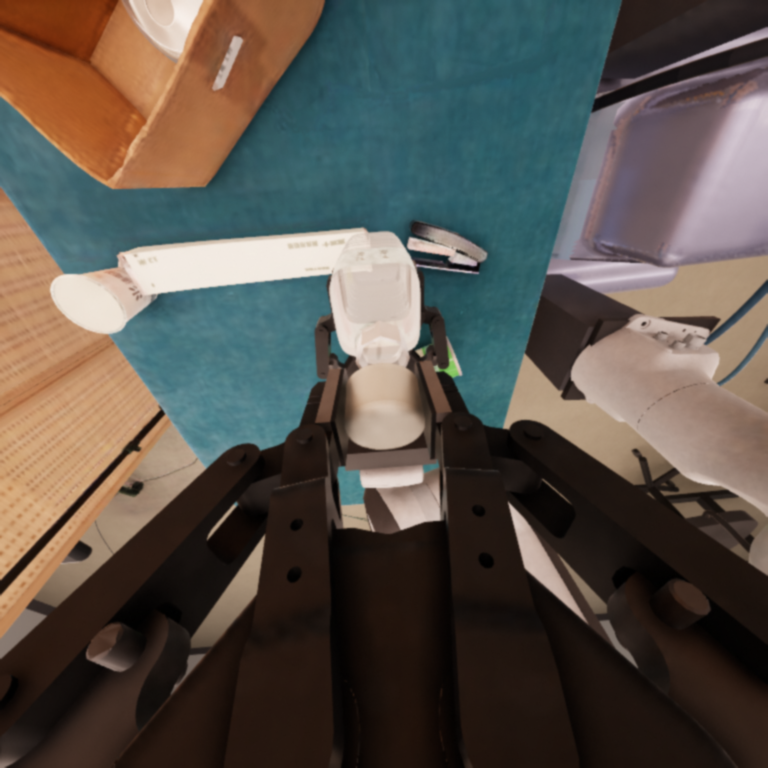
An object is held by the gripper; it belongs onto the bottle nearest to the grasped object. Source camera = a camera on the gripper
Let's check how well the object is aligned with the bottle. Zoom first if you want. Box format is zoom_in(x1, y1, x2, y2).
zoom_in(290, 330, 470, 510)
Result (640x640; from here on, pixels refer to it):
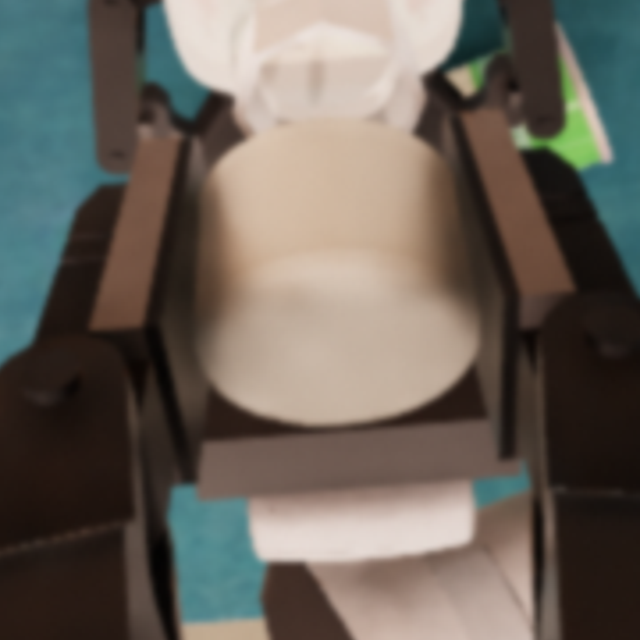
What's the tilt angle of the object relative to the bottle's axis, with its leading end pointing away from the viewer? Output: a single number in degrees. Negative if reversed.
-10
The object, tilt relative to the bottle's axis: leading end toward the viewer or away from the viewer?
Toward
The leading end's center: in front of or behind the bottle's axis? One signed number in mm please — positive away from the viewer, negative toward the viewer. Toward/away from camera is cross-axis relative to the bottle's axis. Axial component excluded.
3
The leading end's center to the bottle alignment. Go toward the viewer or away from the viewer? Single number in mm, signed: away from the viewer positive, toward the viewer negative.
-3
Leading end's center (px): [329, 213]
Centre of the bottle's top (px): [329, 110]
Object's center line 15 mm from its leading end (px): [335, 312]
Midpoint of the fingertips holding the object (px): [328, 215]
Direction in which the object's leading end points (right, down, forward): [-0.05, -0.73, 0.69]
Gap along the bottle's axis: 19 mm
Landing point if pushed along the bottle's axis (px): [323, 128]
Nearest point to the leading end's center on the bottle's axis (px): [335, 193]
